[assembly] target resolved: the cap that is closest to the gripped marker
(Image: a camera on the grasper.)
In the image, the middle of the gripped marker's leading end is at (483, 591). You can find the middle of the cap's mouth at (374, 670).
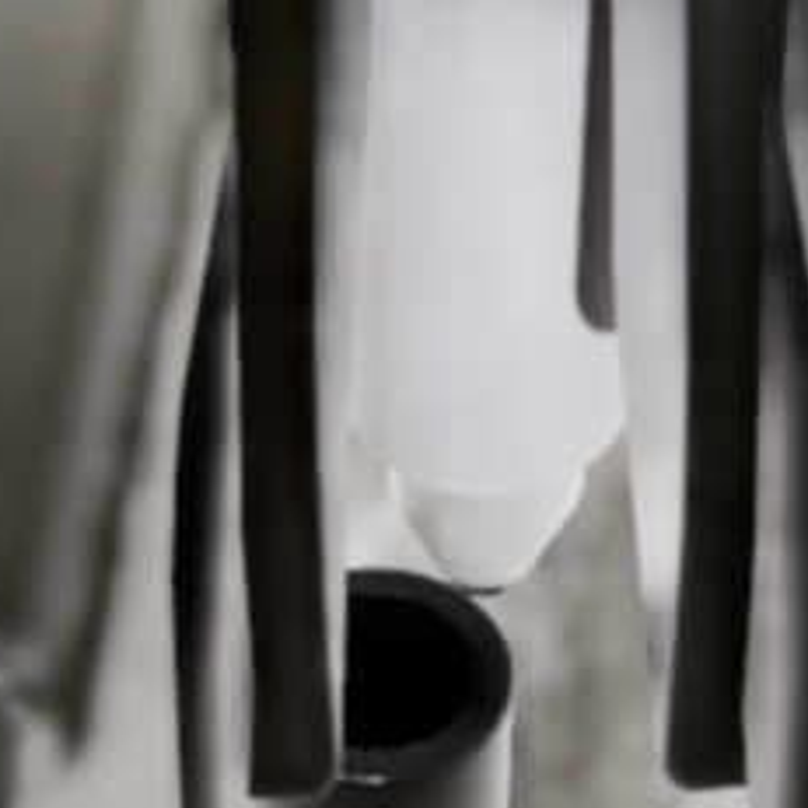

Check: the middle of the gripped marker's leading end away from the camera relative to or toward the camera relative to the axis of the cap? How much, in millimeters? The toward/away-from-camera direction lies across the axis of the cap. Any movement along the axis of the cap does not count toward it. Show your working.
Leading end at (483, 591), cap at (374, 670)
Gap along the axis ≈ 1.0 mm
Pushed straight in, it lands at (483, 610)
Its miss has a component of 62.9 px away from the camera
Scale that way ≈ 21.16 px/mm
Offset = 62.9 / 21.16 = 3.0 mm
Final answer: Away, 3.0 mm

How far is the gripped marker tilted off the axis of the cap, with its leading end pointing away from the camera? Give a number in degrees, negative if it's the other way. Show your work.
If it were straight, the gripped marker would be seen about 40° from end-on
It's seen about 28° from end-on
Its tail end leans 40 - 28 = 12° toward the camera, so its leading end points away from the camera
Final answer: 12

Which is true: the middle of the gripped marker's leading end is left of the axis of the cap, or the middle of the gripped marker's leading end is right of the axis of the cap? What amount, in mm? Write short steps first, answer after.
Leading end at (483, 591), cap at (374, 670)
Gap along the axis ≈ 1.0 mm
Pushed straight in, it lands at (483, 610)
Its miss has a component of 106.9 px right
Scale that way ≈ 27.42 px/mm
Offset = 106.9 / 27.42 = 3.9 mm
Final answer: Right, 3.9 mm

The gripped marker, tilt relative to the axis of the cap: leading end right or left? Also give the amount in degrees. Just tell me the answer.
Right, 1 degree

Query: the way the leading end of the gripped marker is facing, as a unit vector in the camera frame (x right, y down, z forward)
[0.03, 0.44, 0.90]

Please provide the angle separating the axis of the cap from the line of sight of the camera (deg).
39 degrees
